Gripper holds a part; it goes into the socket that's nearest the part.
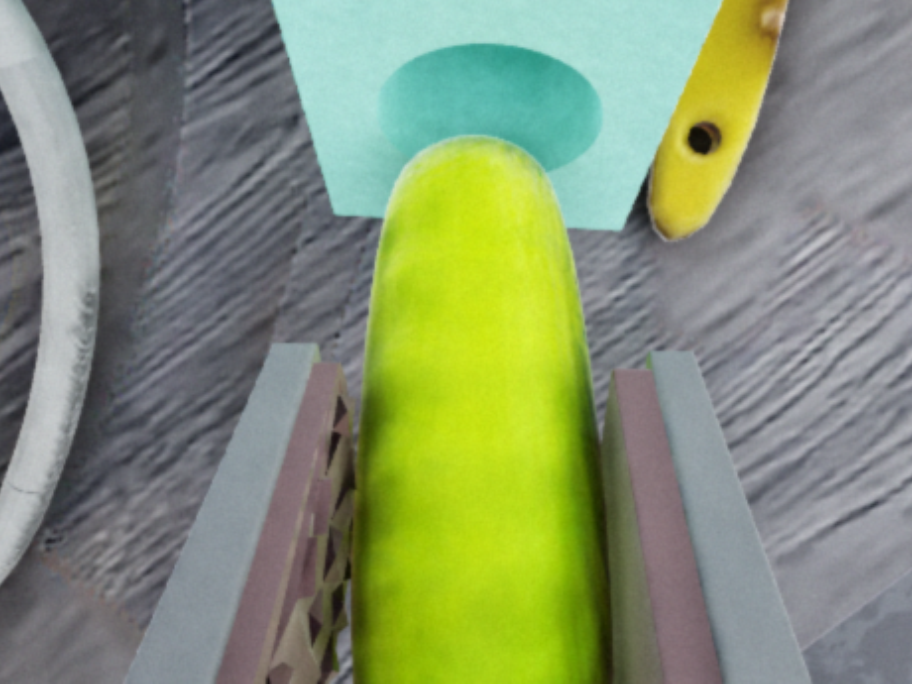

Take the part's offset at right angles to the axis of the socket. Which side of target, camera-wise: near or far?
Far.
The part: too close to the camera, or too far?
Too far
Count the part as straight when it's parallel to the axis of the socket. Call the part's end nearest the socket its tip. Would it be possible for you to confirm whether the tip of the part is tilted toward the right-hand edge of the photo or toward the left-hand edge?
It is tilted toward the left-hand edge.
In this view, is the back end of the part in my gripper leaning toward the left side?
No
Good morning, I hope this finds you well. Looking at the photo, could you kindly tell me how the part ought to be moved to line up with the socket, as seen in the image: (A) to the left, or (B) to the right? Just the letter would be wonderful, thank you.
B
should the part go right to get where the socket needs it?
yes
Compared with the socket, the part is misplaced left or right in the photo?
Left
